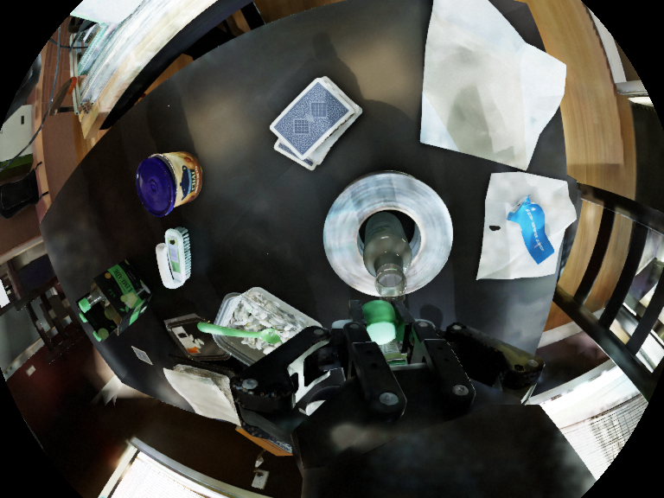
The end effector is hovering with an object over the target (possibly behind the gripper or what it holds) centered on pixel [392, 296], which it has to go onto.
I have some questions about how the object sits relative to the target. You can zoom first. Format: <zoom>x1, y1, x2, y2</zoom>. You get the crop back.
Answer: <zoom>300, 240, 400, 340</zoom>
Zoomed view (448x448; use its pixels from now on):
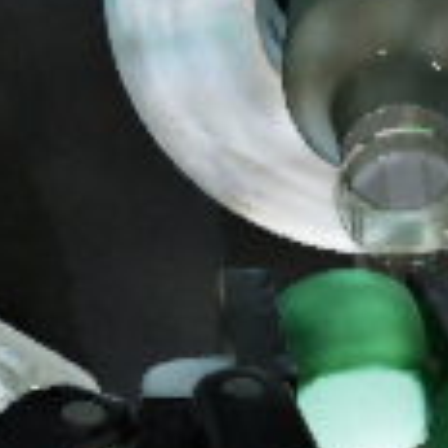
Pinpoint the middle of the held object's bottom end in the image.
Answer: (339, 330)
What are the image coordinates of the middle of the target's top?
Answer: (412, 251)
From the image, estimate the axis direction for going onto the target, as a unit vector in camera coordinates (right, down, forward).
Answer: [0.16, -0.38, 0.91]
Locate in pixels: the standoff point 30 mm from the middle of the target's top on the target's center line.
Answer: (423, 370)
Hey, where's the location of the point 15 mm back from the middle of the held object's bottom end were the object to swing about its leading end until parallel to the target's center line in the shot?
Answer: (338, 394)
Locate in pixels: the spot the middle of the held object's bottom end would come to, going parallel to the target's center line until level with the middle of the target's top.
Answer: (339, 274)
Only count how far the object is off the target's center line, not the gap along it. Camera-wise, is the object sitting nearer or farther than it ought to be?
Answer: farther
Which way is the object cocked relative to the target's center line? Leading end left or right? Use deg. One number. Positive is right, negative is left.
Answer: -8
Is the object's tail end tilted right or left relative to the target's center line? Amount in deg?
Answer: Right, 8 degrees
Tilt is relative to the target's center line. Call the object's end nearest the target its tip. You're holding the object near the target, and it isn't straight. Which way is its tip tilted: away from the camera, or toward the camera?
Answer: toward
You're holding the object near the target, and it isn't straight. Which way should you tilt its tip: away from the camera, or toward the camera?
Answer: away
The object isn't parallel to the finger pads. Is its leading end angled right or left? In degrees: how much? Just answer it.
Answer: 0 degrees
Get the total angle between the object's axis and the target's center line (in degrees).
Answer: 11 degrees
